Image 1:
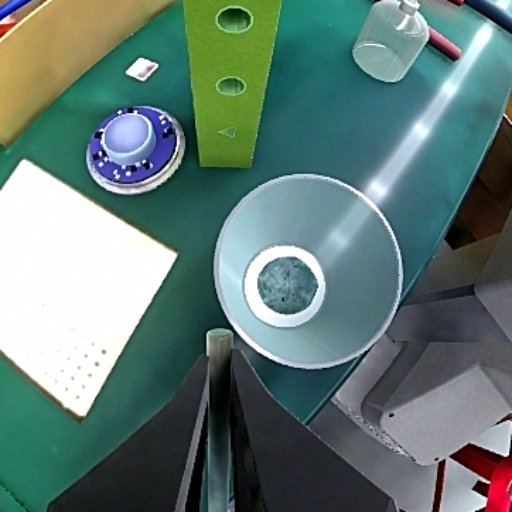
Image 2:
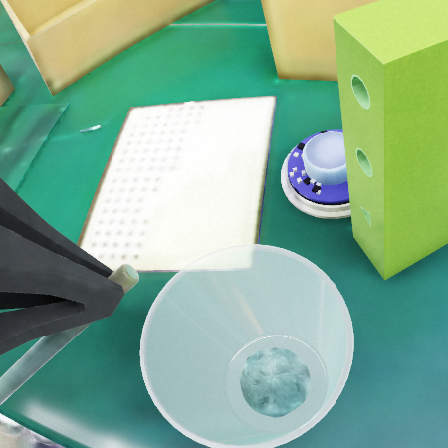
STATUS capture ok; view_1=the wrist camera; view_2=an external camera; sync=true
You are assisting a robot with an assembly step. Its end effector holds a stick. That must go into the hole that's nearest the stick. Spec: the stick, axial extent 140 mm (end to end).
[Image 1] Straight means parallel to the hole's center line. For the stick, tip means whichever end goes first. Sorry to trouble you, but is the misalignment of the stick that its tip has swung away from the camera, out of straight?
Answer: No

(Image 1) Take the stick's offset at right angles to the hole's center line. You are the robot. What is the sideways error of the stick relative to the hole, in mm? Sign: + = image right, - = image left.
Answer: -2 mm

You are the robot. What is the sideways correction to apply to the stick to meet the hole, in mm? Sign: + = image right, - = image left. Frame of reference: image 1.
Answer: +2 mm

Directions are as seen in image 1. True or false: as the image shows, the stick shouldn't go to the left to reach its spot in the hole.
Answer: True
